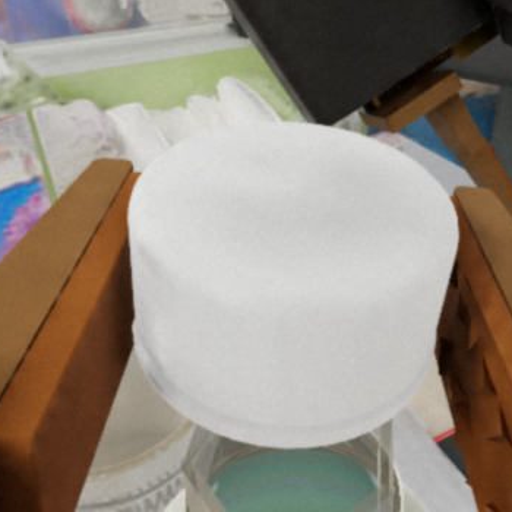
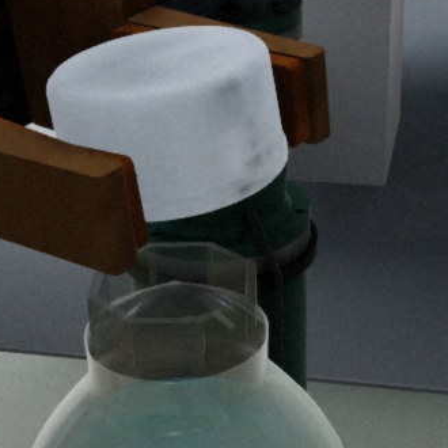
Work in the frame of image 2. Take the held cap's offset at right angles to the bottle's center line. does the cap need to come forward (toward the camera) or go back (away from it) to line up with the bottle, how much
back, 1 mm
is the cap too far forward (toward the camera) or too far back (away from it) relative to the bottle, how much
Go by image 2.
too far forward, 1 mm
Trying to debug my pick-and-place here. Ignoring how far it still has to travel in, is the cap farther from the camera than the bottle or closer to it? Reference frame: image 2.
Closer
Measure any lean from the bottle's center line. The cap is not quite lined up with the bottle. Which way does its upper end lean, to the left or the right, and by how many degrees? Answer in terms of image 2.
To the left, 7°
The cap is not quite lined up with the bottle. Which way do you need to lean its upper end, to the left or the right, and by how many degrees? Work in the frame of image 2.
To the right, 7°
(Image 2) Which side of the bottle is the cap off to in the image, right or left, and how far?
Right, 1 mm
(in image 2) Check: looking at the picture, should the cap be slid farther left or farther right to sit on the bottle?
Farther left
